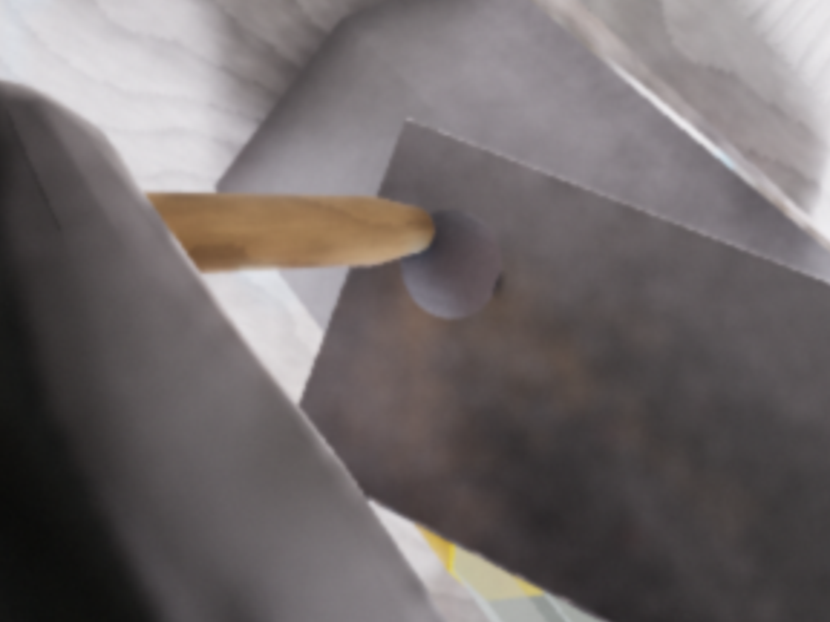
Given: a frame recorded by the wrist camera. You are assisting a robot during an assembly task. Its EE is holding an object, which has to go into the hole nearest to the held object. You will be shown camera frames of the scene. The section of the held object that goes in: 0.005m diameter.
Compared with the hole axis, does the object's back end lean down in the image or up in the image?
Down
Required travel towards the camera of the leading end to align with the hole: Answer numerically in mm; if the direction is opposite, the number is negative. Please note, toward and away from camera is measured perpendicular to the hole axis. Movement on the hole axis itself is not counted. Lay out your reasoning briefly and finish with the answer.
Leading end at (421, 229), hole at (451, 263)
Gap along the axis ≈ 0.8 mm
Pushed straight in, it lands at (424, 230)
Its miss has a component of 36.5 px farther from the camera
Scale that way ≈ 12.45 px/mm
Offset = 36.5 / 12.45 = 2.9 mm
Answer: 2.9
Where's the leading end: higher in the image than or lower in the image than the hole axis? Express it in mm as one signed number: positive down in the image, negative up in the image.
-1.4
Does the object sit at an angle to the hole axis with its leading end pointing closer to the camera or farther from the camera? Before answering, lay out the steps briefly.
Leading end at (421, 229)
30 mm back along its center line: (202, 232)
If it were straight, that would be at (294, 168)
The difference has a component of 65.0 px farther from the camera
At about 14.57 px/mm, that's 65.0 / 14.57 = 4.5 mm
Its back end leans asin(4.5 / 30) = 9° that way, so its leading end points closer to the camera
Answer: Closer
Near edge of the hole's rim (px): (498, 285)
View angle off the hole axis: 16°
